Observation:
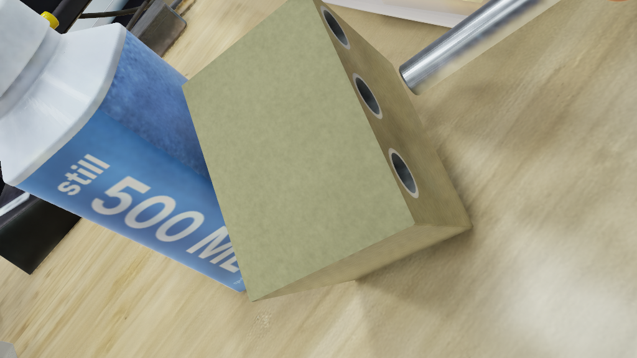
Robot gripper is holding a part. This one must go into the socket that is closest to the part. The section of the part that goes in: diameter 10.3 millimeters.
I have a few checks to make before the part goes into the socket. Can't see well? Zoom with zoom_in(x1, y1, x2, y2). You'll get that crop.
zoom_in(340, 0, 590, 250)
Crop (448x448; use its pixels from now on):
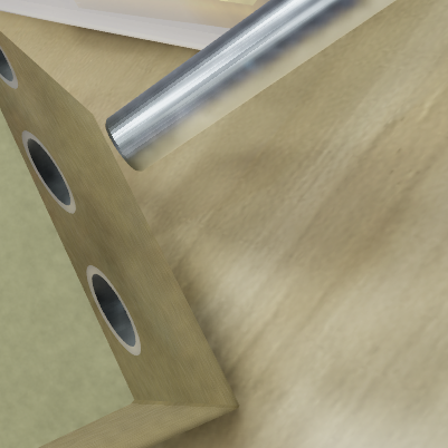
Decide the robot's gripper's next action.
Tilt the part's back end 3° down in the image and 3° away from the camera, pivoting on its leading end. Move the part 2.8 mm up in the image and 6.1 mm toward the camera. Then push it straight in.
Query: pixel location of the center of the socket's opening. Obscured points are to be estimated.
(49, 171)
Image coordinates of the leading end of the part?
(122, 146)
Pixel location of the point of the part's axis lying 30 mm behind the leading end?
(295, 25)
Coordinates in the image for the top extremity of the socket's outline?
(29, 138)
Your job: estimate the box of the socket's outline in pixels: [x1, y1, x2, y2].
[27, 138, 70, 205]
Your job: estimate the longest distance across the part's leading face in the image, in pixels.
63 px
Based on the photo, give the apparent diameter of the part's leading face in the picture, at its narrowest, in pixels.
13 px
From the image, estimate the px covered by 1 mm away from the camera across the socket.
1.4
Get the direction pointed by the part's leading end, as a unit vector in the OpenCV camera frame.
[-0.74, 0.49, 0.45]
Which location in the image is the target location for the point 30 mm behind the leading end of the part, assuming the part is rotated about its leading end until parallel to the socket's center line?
(300, 35)
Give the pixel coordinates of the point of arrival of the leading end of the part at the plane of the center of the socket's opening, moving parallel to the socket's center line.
(65, 182)
